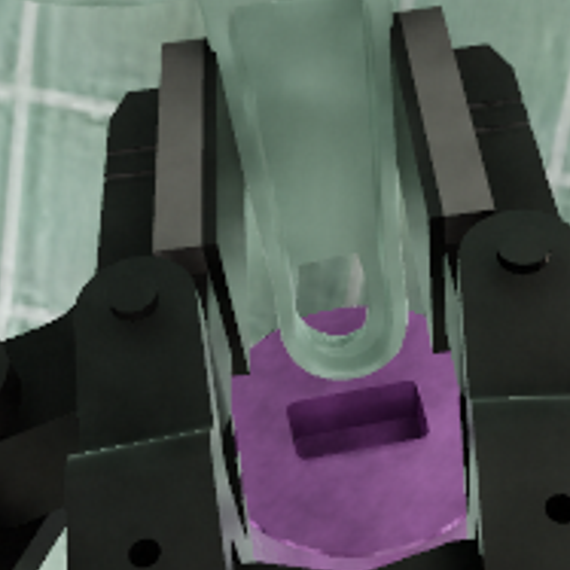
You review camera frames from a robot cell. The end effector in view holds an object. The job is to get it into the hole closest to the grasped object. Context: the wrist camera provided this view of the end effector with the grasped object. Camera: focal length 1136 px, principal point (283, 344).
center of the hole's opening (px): (356, 419)
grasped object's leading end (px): (347, 362)
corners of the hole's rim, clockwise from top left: (285, 403), (415, 378), (431, 436), (295, 461)
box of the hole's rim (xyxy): [285, 378, 431, 461]
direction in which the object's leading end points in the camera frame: [0.13, 0.59, 0.80]
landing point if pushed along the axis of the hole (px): (355, 419)
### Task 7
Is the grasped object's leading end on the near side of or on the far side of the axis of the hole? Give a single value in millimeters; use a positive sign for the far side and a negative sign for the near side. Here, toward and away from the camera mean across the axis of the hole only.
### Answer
0
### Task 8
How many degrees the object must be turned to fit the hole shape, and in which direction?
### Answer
4.7° counterclockwise
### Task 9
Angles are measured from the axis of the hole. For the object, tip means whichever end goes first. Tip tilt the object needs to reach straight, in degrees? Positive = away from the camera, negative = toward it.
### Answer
-2.6°
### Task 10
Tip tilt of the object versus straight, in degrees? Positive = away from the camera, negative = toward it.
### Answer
+2.6°
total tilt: 2.6 deg
